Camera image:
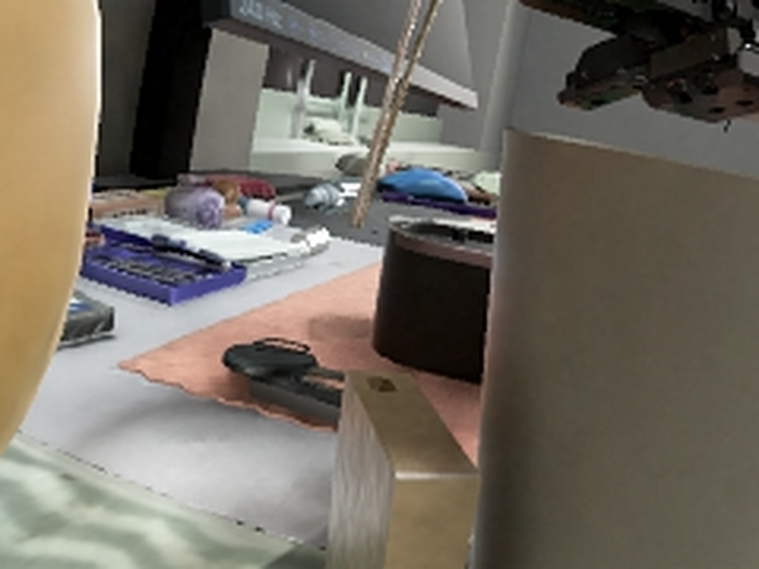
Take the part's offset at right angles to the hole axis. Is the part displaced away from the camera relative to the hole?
Yes

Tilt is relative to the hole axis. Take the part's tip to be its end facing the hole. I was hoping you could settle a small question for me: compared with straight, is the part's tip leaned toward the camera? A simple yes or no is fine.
Yes

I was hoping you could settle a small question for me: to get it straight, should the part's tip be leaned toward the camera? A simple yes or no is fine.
No

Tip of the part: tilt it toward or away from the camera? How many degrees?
Away, 19°

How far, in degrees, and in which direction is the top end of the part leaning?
6° to the right

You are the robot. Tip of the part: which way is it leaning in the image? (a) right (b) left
b

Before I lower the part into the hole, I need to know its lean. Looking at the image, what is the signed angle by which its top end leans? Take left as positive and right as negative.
-6°

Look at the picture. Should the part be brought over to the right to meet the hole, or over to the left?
right
